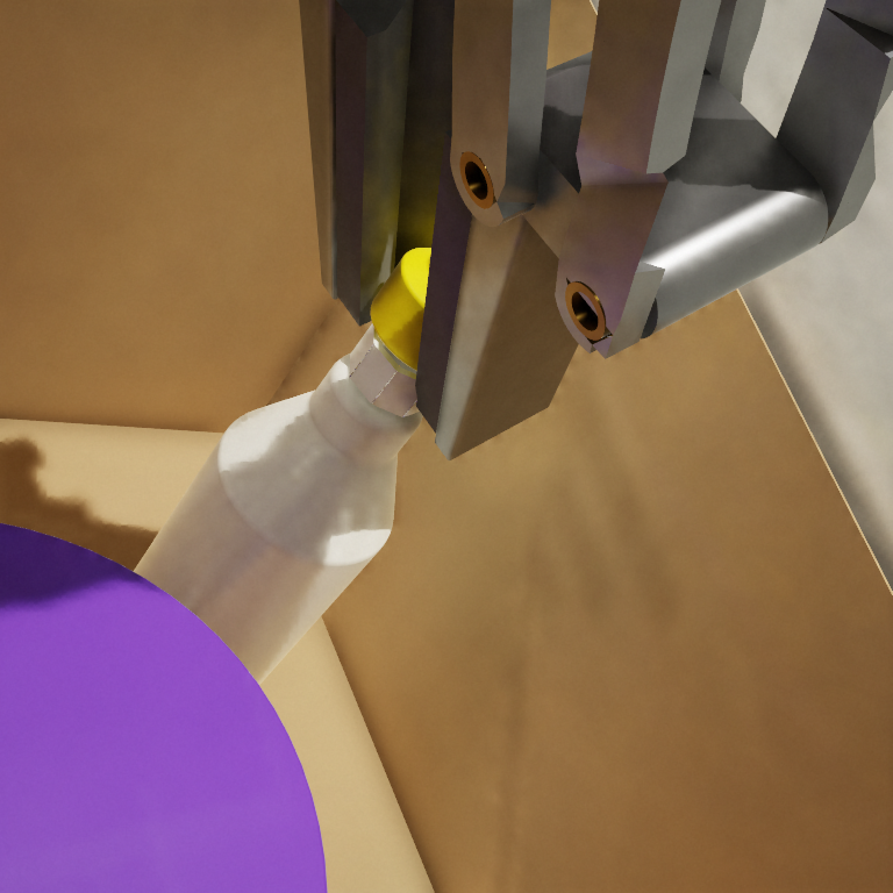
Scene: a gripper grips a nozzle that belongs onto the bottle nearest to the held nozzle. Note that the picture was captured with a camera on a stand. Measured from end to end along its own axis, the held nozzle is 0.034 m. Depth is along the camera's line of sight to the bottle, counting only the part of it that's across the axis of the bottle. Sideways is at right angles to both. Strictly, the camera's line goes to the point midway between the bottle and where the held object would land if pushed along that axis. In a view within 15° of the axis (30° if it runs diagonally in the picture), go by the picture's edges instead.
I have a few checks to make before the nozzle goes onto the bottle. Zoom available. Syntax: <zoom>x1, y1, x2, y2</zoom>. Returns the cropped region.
<zoom>350, 240, 530, 420</zoom>
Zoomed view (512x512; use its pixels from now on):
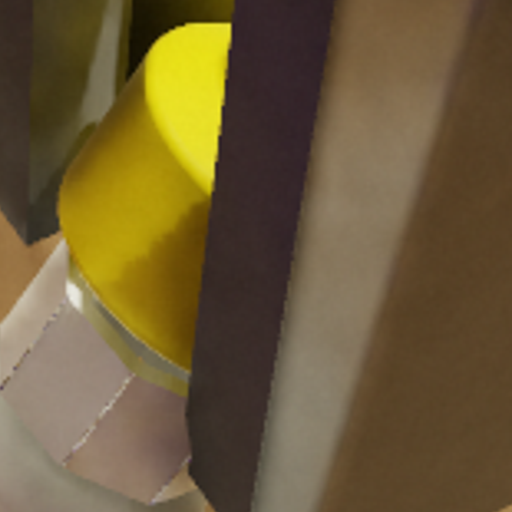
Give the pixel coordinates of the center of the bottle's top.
(176, 311)
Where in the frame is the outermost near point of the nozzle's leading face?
(143, 352)
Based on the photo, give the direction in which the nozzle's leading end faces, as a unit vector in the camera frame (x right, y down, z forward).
[-0.53, 0.62, 0.58]
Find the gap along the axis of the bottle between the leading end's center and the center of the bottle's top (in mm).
0 mm
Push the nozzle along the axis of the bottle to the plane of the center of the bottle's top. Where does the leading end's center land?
(196, 282)
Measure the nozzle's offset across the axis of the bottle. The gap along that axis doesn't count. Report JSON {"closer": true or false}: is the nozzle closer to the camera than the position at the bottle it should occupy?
{"closer": false}
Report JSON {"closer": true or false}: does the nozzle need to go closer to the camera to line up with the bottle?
{"closer": true}
